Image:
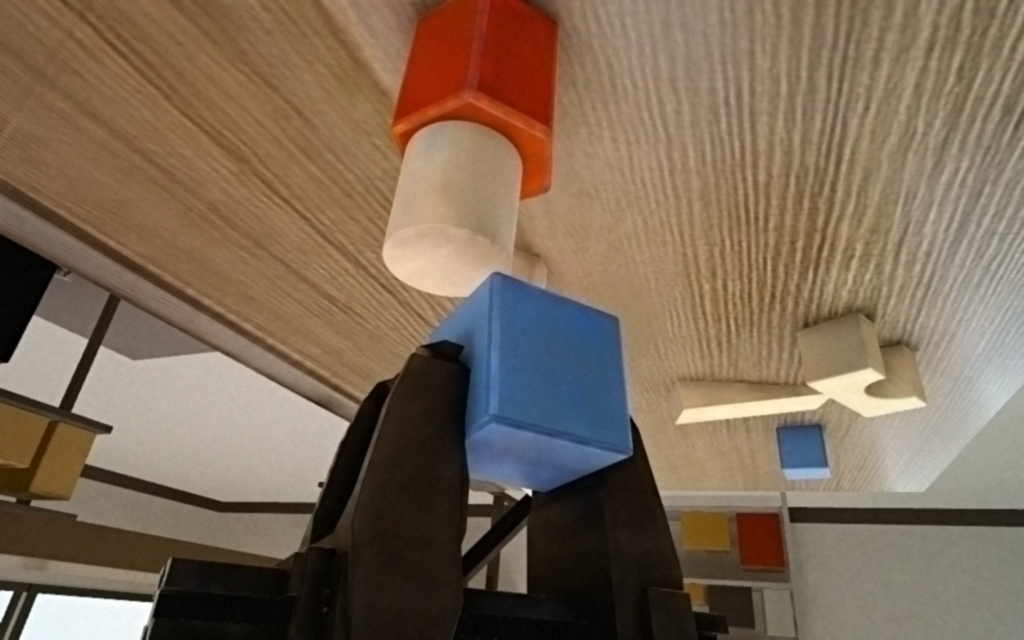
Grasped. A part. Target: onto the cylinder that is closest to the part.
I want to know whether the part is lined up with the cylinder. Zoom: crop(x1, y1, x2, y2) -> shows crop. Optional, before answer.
crop(120, 20, 650, 550)
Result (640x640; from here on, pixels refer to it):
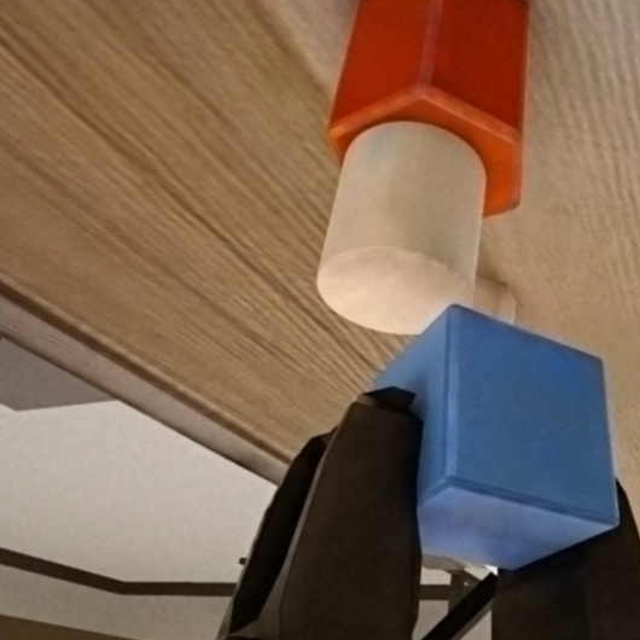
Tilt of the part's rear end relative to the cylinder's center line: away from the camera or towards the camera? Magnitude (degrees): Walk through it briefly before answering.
Leading end at (485, 369)
20 mm back along its center line: (484, 479)
If it were straight, that would be at (475, 482)
The difference has a component of 3.6 px towards the camera
At about 2.1 px/mm, that's 3.6 / 2.1 = 1.7 mm
Its rear end leans asin(1.7 / 20) = 5° that way, so its leading end points away from the camera
Answer: 5° towards
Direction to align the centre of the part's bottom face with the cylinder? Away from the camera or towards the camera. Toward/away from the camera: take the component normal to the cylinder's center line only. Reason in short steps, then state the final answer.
Leading end at (485, 369), cylinder at (394, 297)
Gap along the axis ≈ 15.3 mm
Pushed straight on, it lands at (491, 293)
Its miss has a component of 15.5 px towards the camera
Scale that way ≈ 2.97 px/mm
Offset = 15.5 / 2.97 = 5.2 mm
Answer: away
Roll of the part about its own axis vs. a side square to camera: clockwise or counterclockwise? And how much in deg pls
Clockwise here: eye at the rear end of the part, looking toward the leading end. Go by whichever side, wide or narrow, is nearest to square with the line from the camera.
33° clockwise
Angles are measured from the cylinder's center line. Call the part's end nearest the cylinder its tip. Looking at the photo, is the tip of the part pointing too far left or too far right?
It's pointing too far left.
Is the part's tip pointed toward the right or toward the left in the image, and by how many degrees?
Toward the left, 4°
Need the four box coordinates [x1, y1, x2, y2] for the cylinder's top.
[316, 250, 472, 336]
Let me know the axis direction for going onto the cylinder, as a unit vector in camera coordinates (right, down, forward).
[0.08, -0.88, 0.46]
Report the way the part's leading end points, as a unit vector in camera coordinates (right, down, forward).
[0.01, -0.85, 0.53]
